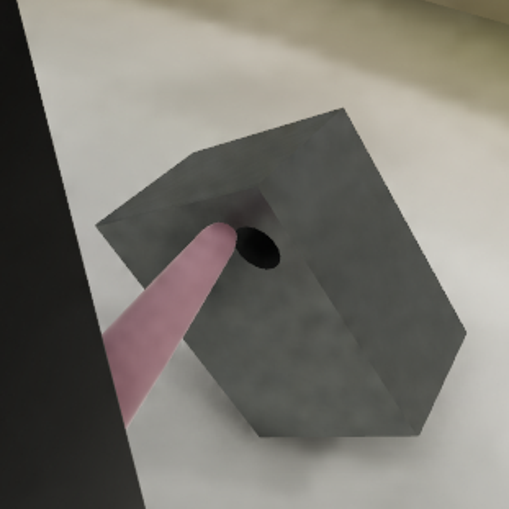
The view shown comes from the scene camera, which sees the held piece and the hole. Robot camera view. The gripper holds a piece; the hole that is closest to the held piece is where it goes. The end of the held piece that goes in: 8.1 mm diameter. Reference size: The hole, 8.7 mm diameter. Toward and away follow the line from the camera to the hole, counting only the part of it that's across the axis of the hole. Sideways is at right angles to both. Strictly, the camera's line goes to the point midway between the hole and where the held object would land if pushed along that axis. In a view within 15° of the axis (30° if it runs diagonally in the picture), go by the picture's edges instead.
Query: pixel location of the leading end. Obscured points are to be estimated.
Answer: [226, 230]
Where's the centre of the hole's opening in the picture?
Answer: [256, 248]
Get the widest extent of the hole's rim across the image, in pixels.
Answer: 54
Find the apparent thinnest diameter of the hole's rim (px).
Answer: 33
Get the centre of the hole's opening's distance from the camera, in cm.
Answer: 11.5 cm
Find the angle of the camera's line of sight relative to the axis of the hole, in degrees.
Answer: 54
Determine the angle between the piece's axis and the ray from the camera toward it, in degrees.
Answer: 47
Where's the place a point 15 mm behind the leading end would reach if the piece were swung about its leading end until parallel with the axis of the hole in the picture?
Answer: [158, 293]
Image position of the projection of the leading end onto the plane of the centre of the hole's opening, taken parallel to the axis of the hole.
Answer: [230, 225]
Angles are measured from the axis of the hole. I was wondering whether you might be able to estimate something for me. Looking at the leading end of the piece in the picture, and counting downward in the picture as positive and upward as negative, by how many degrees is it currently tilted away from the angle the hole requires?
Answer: -7°
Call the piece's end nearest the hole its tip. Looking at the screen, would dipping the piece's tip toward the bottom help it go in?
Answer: Yes
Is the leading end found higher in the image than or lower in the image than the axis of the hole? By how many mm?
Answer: 5.5 mm higher
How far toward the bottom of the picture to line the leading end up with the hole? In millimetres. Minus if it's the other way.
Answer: +5.5
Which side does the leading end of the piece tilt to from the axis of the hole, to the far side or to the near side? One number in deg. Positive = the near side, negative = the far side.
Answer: -8
